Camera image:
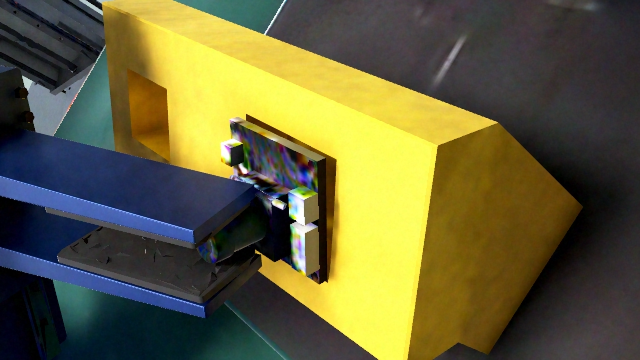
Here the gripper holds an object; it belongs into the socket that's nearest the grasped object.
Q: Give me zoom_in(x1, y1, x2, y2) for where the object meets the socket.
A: zoom_in(140, 20, 480, 360)
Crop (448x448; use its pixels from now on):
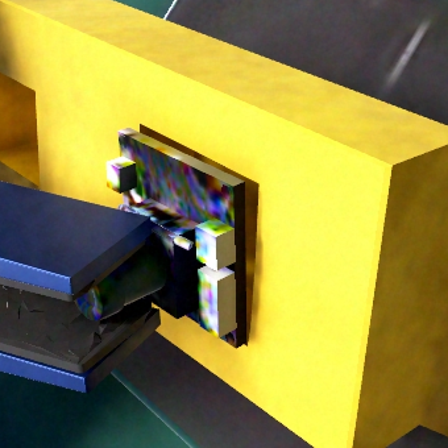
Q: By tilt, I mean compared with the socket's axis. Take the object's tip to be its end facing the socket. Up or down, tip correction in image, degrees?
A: Down 2.4°
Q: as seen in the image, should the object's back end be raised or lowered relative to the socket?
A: it should be raised.
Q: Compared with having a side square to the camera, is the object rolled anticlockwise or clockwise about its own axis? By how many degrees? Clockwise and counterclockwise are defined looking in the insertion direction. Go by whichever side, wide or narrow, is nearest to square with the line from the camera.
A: Clockwise, 34.9°
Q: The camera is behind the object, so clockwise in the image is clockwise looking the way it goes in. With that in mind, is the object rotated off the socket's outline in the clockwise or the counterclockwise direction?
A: It's rotated off in the counterclockwise direction.
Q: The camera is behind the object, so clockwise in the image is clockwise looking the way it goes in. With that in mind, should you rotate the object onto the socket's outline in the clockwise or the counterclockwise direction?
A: Rotate it in the clockwise direction.
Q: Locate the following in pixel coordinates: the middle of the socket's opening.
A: (193, 233)
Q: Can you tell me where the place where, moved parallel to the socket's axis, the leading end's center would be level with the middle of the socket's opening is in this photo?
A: (192, 230)
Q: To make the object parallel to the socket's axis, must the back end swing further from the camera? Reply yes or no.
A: No
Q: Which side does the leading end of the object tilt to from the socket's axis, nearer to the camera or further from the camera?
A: Nearer
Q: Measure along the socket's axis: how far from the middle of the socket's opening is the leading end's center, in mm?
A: 1.7 mm
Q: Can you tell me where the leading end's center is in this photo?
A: (186, 233)
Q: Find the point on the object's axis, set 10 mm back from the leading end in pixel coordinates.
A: (149, 249)
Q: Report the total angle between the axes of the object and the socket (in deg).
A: 3.2°
